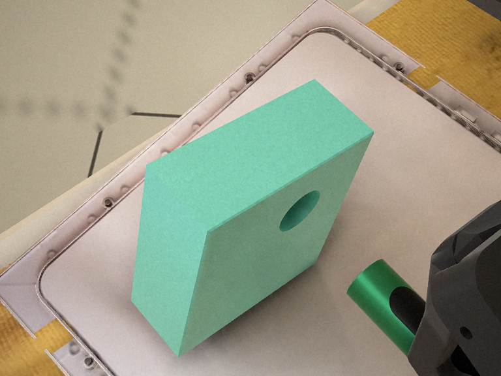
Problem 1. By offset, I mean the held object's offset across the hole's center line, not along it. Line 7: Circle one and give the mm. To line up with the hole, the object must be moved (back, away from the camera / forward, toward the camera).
Back, away from the camera, 13.1 mm
